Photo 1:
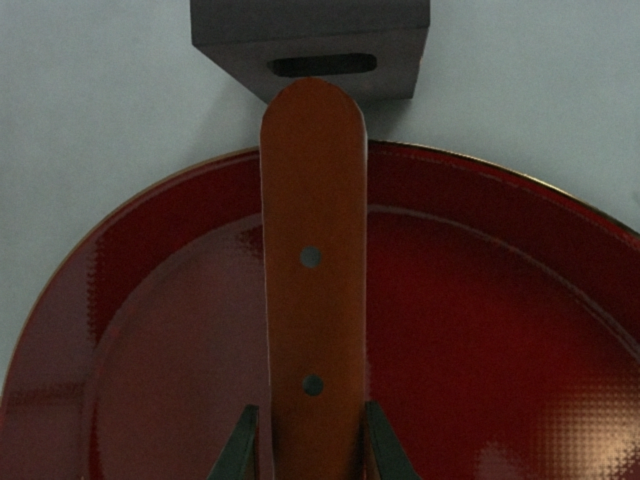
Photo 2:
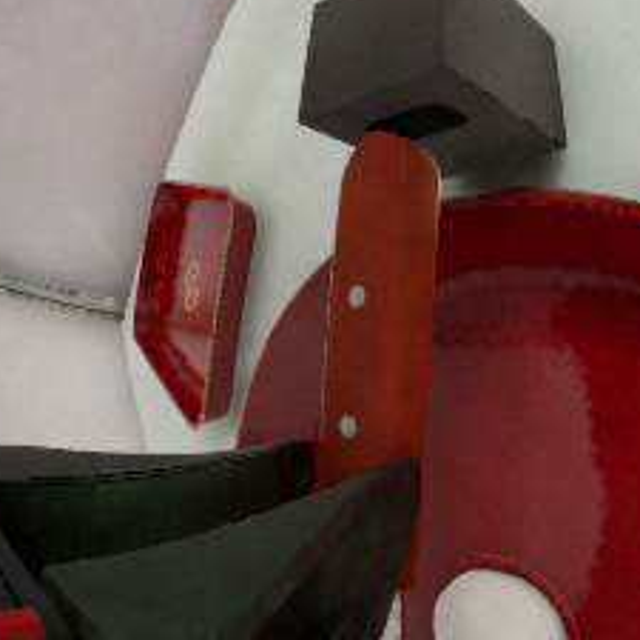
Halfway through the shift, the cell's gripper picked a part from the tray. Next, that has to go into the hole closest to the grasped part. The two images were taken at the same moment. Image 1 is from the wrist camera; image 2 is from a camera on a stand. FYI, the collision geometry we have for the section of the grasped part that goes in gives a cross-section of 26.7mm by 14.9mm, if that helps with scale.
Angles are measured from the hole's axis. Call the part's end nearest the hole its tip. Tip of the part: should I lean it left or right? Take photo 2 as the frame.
Left.
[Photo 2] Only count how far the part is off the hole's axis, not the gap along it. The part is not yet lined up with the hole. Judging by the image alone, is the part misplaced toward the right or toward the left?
Toward the left
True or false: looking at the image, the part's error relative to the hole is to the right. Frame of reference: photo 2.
False
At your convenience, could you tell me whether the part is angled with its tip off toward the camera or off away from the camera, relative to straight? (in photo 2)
Away
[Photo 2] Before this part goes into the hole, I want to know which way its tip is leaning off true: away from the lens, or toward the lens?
Away from the lens
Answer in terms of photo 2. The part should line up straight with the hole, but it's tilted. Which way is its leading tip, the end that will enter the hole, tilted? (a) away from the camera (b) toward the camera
a
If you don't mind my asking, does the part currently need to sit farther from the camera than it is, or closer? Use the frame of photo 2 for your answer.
farther
